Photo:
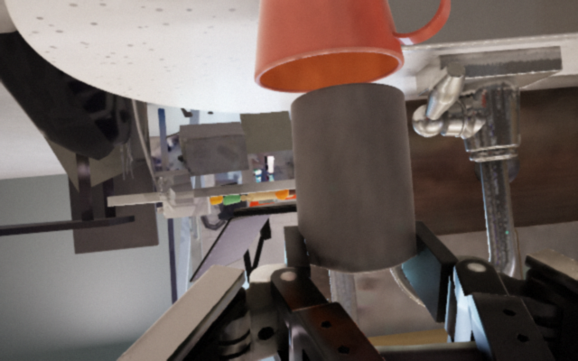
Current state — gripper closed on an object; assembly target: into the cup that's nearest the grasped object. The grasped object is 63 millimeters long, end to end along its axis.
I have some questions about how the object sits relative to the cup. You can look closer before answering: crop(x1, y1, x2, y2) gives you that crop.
crop(200, 0, 520, 320)
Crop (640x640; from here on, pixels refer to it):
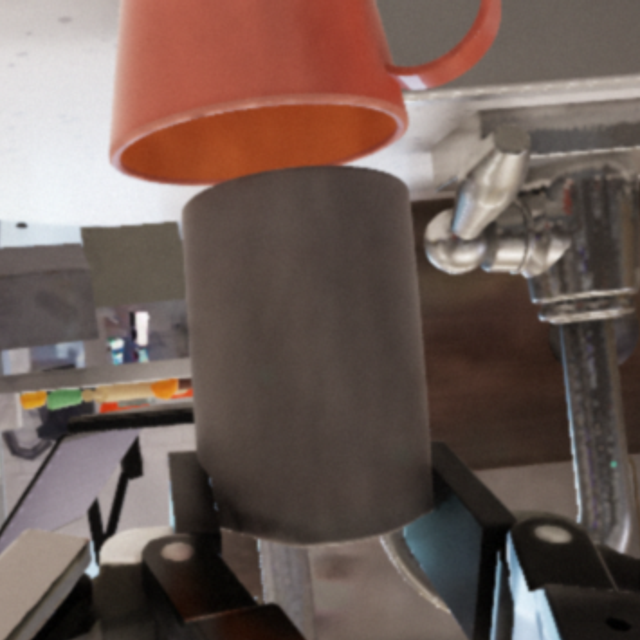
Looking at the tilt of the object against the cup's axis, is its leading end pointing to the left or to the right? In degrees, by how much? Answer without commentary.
right, 1 degree
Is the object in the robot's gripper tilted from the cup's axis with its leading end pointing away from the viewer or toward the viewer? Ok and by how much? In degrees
away, 6 degrees
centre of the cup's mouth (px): (256,150)
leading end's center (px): (293,203)
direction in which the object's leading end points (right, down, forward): [-0.06, -0.99, 0.13]
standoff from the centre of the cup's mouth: 12 mm
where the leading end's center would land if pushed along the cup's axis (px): (286,141)
